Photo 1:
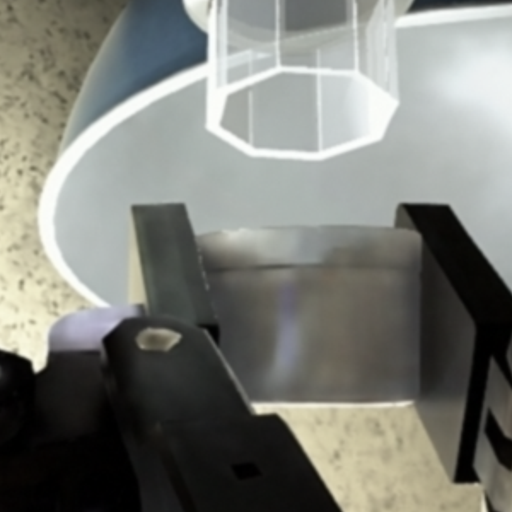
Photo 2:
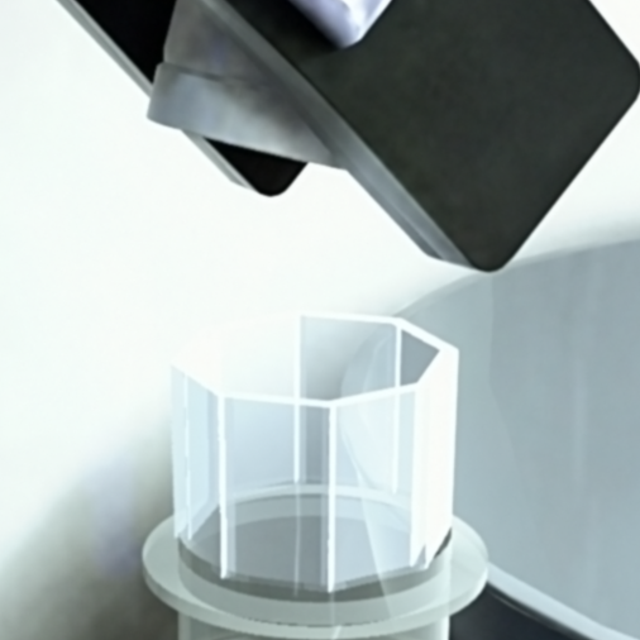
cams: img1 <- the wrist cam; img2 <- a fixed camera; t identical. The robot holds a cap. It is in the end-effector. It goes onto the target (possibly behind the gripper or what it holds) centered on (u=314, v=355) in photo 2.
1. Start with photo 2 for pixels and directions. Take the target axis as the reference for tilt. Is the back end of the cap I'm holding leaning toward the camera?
No.
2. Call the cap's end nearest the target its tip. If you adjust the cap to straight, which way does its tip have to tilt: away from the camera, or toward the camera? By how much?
Away from the camera, 11 degrees
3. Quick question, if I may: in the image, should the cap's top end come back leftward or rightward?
It should come back 13° leftward.
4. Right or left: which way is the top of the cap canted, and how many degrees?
Right, 13 degrees
